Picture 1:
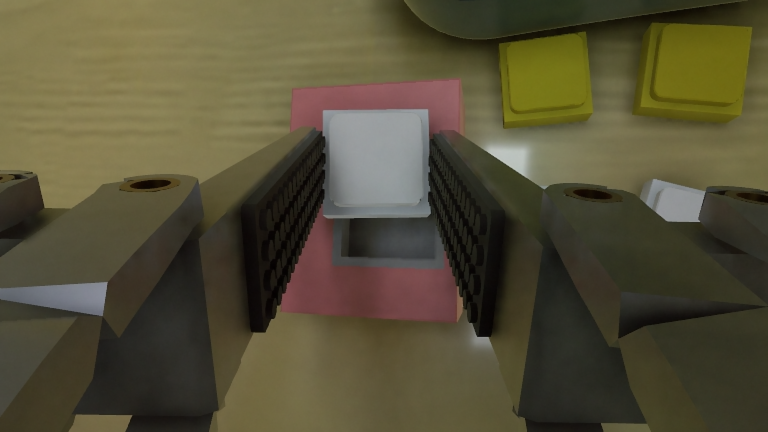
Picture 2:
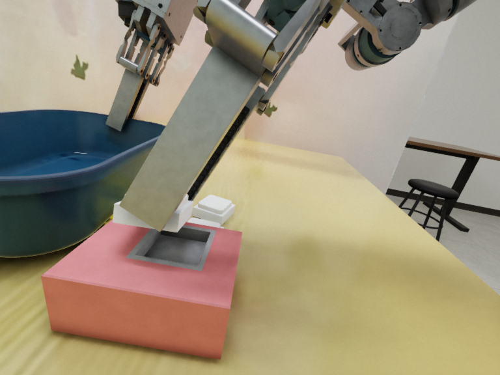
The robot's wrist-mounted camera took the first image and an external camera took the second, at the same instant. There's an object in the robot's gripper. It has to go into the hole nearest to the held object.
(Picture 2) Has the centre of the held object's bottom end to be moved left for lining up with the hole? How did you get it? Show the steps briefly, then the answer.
Leading end at (156, 219), hole at (177, 242)
Gap along the axis ≈ 13.5 mm
Pushed straight in, it lands at (156, 239)
Its miss has a component of 21.0 px left
Scale that way ≈ 1.86 px/mm
Offset = 21.0 / 1.86 = 11.3 mm
=> no
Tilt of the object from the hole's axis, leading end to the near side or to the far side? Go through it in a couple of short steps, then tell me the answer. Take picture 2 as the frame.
Leading end at (156, 219)
10 mm back along its center line: (158, 201)
If it were straight, that would be at (157, 202)
The difference has a component of 1.9 px to the far side
At about 0.84 px/mm, that's 1.9 / 0.84 = 2.3 mm
Its back end leans asin(2.3 / 10) = 13° that way, so its leading end points to the near side
=> near side
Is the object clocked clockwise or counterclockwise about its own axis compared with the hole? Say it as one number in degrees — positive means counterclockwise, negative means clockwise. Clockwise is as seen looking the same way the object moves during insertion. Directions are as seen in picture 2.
3
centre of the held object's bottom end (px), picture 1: (376, 168)
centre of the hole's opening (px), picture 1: (388, 210)
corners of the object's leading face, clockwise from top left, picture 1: (326, 120), (425, 119), (427, 217), (326, 218)
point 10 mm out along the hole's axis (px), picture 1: (381, 206)
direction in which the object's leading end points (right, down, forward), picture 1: [-0.01, 0.10, 0.99]
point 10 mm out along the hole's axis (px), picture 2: (178, 227)
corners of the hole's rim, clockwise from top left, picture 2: (160, 223), (210, 232), (197, 265), (134, 254)
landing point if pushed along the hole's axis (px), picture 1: (386, 176)
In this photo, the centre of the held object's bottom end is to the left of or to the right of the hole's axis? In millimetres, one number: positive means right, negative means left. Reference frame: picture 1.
-0.6
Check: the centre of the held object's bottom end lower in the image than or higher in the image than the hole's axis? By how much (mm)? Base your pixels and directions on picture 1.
higher, 11.7 mm
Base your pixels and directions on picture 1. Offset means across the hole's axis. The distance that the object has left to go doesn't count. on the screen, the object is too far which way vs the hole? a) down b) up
b
